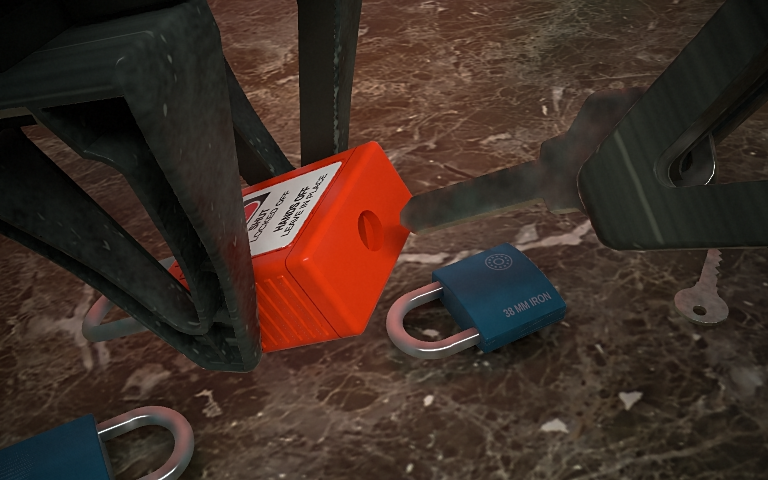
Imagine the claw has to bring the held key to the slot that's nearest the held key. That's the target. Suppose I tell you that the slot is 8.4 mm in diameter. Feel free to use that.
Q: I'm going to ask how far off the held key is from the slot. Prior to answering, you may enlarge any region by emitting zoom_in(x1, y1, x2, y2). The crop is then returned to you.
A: zoom_in(300, 50, 600, 350)
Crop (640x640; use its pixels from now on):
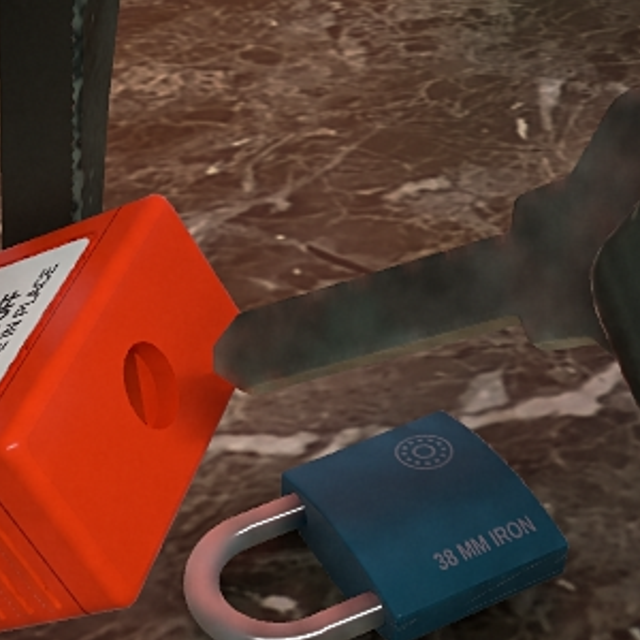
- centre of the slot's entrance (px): (151, 385)
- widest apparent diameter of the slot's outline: 91 px
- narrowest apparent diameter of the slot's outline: 51 px
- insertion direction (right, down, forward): [-0.80, 0.22, 0.56]
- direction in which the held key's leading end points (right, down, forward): [-0.80, 0.22, 0.56]
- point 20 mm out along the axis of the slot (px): (338, 331)
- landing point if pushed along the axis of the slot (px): (141, 384)
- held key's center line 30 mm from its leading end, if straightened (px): (533, 271)

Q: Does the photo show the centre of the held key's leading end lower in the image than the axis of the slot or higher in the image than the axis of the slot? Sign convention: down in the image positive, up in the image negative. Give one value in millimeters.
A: -0.3

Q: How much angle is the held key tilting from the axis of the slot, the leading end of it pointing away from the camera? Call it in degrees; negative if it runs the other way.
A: 0

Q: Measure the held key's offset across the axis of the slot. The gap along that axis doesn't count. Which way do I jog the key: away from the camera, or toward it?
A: away
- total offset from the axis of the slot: 1.6 mm
